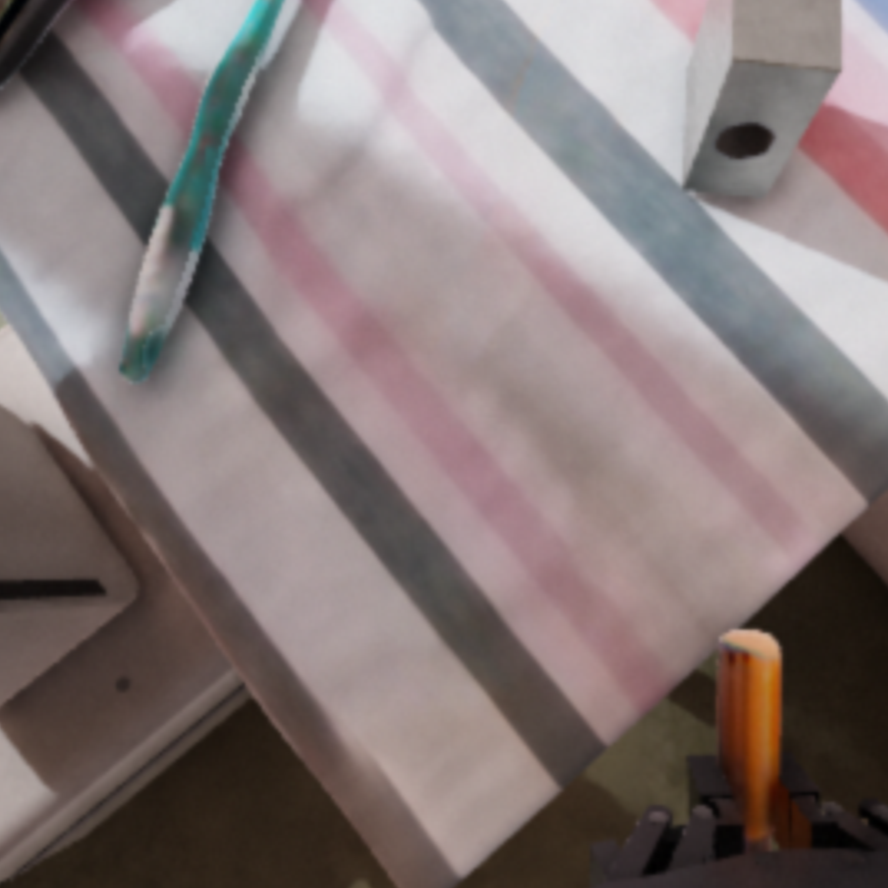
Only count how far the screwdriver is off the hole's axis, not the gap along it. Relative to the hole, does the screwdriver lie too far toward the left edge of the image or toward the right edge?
It lies too far toward the right edge.
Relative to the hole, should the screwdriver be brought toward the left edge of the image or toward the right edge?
It should be brought toward the left edge.
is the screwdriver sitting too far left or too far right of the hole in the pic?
too far right
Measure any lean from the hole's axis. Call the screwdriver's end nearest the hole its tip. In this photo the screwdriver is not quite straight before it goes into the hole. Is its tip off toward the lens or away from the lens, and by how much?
Toward the lens, 15°
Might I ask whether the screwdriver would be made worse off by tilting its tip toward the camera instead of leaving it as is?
Yes
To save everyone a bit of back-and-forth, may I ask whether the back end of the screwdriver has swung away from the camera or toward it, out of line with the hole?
Away
